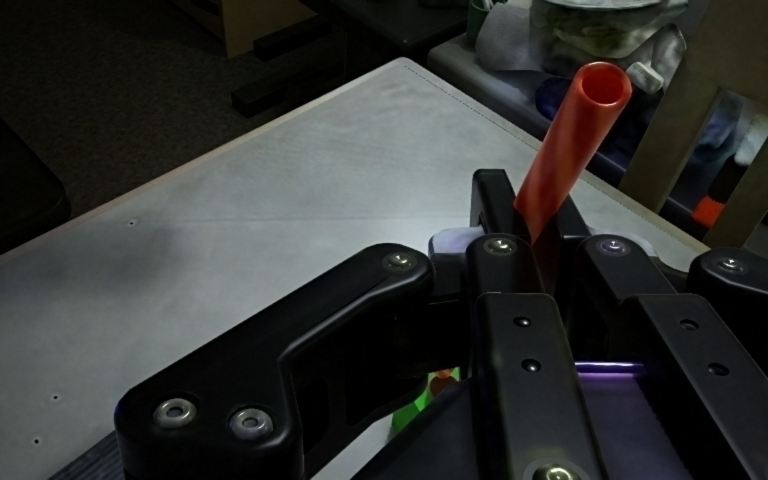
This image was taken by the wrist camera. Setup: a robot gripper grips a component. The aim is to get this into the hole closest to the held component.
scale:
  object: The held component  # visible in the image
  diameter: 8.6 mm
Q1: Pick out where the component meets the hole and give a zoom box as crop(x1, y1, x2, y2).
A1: crop(390, 320, 490, 420)
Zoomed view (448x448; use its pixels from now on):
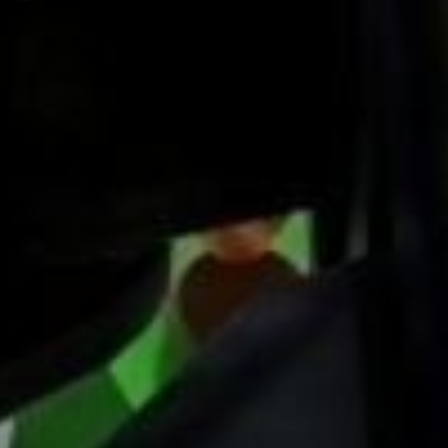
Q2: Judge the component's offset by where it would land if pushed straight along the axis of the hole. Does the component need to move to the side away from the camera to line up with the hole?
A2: No
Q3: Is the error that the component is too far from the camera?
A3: Yes
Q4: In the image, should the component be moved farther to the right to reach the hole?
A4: Yes
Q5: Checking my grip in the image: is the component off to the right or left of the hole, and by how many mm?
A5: Left, 3 mm
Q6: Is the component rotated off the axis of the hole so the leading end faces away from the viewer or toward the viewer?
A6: away
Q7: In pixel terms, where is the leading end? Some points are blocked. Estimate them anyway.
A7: [236, 219]
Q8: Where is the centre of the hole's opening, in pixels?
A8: [246, 303]
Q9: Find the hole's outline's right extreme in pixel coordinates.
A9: [313, 321]
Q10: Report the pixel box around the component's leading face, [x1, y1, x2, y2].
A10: [193, 176, 279, 262]
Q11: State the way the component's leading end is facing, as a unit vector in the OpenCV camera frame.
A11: [-0.03, 0.35, 0.94]
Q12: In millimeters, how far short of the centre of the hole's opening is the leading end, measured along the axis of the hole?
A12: 6 mm
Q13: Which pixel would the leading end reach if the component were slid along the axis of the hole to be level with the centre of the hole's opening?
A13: [228, 252]
